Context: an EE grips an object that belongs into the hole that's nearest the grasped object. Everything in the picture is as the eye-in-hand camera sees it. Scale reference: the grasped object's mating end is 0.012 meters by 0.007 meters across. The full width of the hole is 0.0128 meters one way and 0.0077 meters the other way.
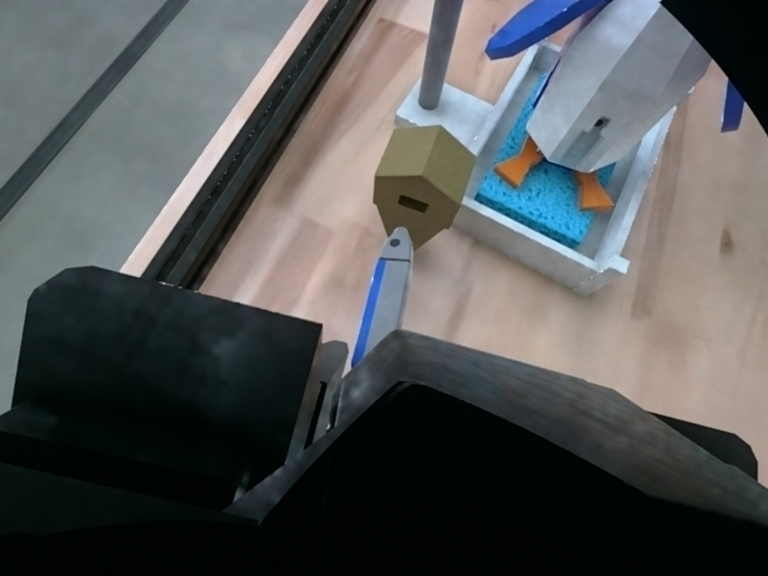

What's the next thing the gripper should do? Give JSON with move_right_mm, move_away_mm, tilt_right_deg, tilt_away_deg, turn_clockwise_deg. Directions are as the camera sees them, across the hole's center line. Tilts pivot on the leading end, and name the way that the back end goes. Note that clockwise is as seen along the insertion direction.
{"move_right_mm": 0.1, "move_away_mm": 5.7, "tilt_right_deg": -6, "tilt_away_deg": 12, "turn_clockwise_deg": 17}
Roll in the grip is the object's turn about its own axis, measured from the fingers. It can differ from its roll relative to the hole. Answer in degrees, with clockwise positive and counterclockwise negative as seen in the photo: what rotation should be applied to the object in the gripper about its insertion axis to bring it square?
+22°
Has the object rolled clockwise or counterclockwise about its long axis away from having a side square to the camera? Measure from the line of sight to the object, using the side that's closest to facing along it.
counterclockwise
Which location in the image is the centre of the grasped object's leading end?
[402, 232]
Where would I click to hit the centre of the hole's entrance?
[413, 204]
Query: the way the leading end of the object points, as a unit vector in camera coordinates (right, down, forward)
[0.20, -0.85, 0.50]
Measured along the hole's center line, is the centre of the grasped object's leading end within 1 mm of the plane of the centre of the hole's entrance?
no
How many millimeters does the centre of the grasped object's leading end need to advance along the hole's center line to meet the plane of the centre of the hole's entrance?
16 mm
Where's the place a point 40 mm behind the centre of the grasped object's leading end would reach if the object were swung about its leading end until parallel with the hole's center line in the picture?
[365, 329]
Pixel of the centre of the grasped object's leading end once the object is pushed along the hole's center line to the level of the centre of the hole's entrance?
[416, 196]
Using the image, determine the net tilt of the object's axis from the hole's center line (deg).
13°
